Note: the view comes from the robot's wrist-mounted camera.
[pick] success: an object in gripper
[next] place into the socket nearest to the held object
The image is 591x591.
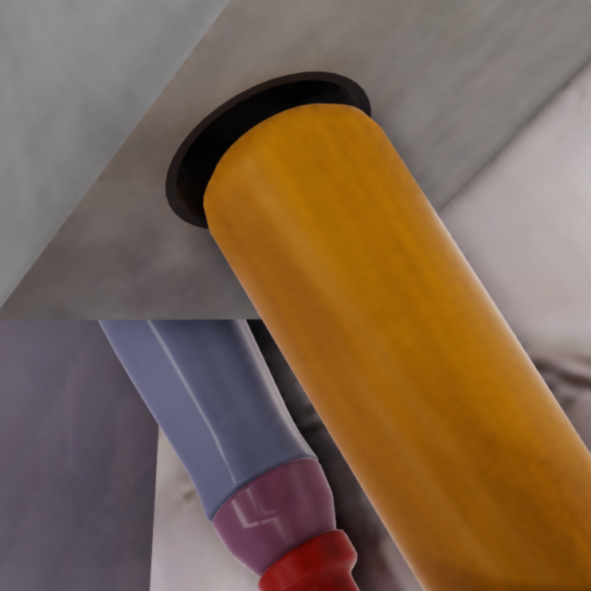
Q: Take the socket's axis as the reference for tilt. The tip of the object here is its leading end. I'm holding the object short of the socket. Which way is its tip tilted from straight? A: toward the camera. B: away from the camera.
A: A
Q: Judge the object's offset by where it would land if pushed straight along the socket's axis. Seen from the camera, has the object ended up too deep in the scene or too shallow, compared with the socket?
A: Too shallow
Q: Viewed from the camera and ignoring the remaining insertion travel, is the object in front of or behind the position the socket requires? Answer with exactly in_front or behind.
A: in_front
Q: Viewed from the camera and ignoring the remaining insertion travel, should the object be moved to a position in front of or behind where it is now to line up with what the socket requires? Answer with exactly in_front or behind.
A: behind
